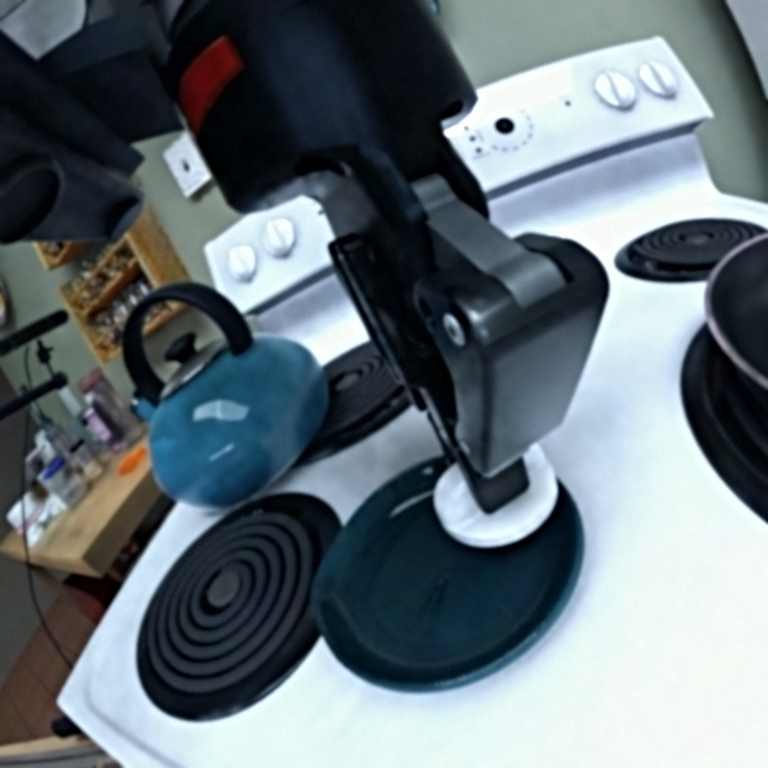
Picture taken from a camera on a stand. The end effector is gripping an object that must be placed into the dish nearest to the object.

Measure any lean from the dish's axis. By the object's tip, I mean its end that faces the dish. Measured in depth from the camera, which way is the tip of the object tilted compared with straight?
Away from the camera
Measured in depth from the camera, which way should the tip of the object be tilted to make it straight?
Toward the camera
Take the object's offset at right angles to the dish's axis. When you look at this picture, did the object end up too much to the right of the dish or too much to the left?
right
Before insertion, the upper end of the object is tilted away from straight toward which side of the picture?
Right
